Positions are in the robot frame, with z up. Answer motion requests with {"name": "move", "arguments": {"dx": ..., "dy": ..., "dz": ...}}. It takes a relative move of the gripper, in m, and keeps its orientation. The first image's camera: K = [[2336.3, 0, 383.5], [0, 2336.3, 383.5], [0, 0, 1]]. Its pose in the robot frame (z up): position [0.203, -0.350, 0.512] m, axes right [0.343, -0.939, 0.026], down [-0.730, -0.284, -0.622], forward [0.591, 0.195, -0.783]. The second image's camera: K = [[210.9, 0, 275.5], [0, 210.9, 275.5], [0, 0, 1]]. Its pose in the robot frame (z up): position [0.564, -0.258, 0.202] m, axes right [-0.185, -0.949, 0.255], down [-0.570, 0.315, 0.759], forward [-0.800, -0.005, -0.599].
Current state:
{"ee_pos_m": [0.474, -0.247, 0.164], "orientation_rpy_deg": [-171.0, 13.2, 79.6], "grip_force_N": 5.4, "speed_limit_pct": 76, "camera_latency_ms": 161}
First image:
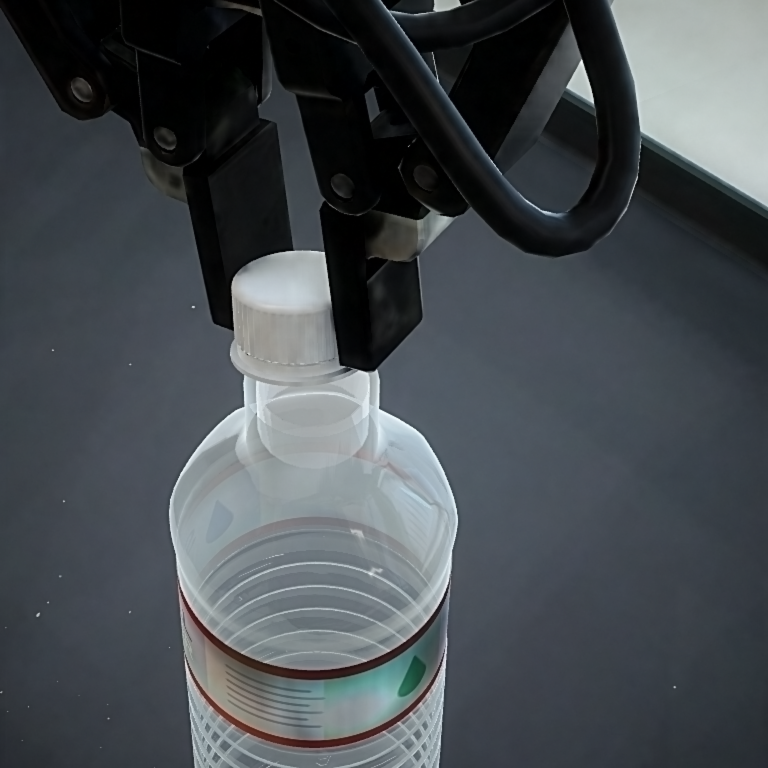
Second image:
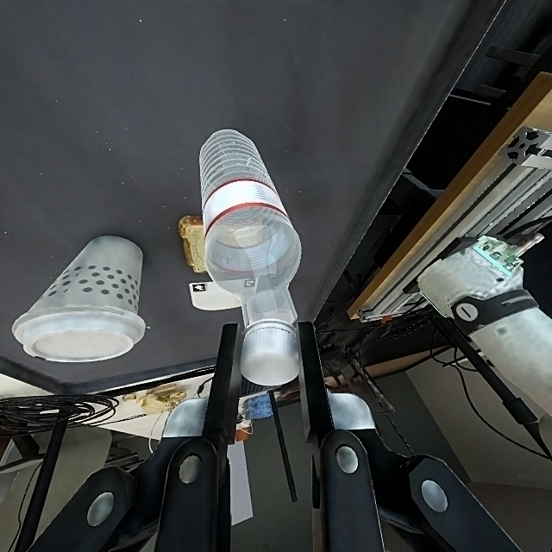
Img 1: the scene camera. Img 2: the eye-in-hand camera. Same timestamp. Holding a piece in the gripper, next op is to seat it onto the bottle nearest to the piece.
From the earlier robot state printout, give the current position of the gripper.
[0.474, -0.247, 0.164]

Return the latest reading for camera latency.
161 ms

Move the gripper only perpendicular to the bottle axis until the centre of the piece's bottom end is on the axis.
{"name": "move", "arguments": {"dx": -0.001, "dy": -0.003, "dz": 0.000}}
